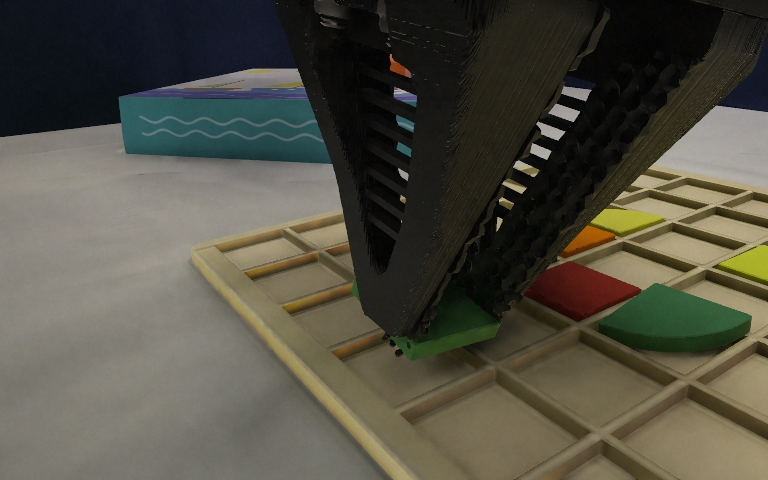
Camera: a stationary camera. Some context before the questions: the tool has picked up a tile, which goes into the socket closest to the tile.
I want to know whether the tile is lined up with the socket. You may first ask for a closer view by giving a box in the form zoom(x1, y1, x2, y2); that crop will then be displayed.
zoom(280, 140, 610, 470)
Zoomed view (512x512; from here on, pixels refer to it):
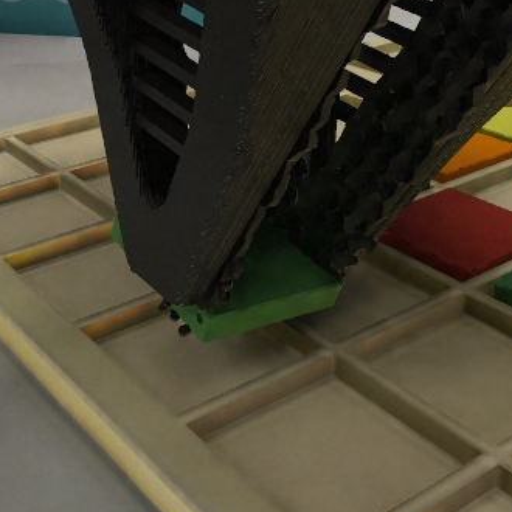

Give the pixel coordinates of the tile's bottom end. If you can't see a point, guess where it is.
[220, 270]

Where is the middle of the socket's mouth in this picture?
[197, 337]

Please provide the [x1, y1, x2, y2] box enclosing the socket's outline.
[76, 276, 324, 415]

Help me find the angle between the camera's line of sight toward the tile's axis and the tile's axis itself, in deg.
55

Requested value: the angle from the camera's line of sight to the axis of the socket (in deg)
57

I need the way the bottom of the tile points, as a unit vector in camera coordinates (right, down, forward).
[-0.23, 0.84, 0.49]

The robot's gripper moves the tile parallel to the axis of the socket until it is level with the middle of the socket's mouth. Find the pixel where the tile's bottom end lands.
[221, 326]

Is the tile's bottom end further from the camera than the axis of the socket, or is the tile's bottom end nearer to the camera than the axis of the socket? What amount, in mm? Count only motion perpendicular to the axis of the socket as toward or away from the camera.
3.1 mm further

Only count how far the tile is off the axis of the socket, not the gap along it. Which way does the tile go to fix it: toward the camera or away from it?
Toward the camera, 3.1 mm.

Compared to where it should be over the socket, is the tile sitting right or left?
right

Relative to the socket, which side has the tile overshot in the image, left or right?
Right

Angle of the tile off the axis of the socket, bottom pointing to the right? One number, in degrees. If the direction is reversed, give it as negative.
-16

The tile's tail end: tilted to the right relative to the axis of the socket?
yes

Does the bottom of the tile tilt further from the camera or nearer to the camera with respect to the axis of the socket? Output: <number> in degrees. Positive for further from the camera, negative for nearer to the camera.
8

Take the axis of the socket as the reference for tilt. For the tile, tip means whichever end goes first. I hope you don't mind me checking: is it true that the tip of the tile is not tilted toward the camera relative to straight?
Yes
